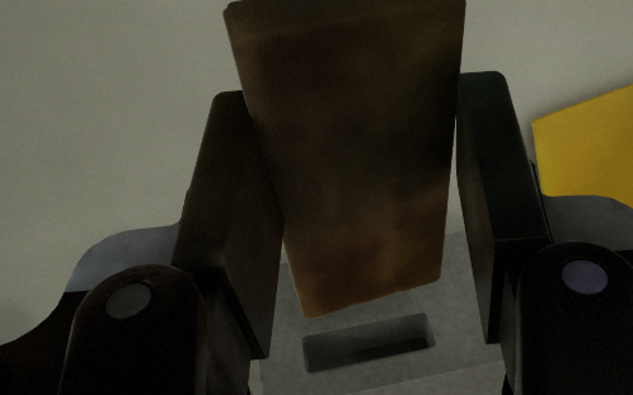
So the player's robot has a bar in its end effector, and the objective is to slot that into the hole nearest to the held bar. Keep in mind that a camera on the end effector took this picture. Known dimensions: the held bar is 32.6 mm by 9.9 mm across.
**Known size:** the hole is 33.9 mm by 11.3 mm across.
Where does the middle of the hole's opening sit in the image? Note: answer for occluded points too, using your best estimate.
[368, 341]

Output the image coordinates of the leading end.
[368, 284]

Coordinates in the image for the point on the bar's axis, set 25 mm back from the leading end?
[362, 211]

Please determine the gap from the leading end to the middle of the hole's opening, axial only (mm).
23.1

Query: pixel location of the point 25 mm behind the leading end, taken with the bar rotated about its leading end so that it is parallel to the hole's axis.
[360, 206]

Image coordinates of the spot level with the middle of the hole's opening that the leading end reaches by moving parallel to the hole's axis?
[374, 339]

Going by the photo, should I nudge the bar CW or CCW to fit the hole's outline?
Nudge it 7° CW.

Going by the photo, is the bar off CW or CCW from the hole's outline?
It's off 7° CCW.

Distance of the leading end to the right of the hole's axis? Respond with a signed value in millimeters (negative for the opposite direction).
1.7

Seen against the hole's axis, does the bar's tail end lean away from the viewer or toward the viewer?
toward

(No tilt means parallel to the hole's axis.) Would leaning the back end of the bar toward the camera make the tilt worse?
Yes

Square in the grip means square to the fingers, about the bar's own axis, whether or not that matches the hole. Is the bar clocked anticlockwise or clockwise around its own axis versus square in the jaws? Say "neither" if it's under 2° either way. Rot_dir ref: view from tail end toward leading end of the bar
anticlockwise

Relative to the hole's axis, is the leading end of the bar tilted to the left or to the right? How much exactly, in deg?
1° left

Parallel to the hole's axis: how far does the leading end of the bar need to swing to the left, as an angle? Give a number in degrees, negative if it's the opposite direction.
-1

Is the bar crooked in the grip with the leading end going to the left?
yes
